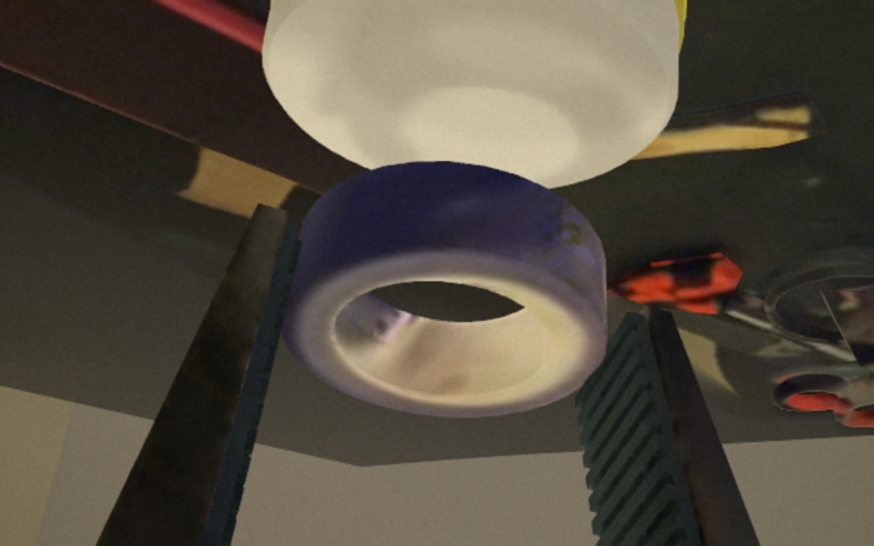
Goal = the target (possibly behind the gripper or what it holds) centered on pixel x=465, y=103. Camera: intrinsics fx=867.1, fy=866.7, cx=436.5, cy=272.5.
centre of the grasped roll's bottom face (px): (450, 264)
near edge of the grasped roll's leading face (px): (462, 159)
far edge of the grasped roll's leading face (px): (441, 343)
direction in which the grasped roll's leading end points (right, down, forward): [0.09, -0.80, 0.59]
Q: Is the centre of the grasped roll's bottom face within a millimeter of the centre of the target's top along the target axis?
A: no
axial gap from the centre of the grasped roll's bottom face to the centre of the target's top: 30 mm
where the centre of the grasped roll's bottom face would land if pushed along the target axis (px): (466, 120)
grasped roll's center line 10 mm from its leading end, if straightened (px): (444, 317)
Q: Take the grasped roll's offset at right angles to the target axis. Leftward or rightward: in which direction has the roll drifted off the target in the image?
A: Rightward
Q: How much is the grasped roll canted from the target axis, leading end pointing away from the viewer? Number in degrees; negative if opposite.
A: 15
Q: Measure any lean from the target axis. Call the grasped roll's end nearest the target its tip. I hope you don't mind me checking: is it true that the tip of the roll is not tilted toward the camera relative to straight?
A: Yes
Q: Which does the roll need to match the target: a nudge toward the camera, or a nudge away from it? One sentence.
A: It needs a nudge toward the camera.
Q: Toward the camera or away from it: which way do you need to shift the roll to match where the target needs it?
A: Toward
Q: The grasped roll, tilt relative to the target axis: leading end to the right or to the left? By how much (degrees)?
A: 1 degree left
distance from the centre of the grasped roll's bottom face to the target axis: 6 mm
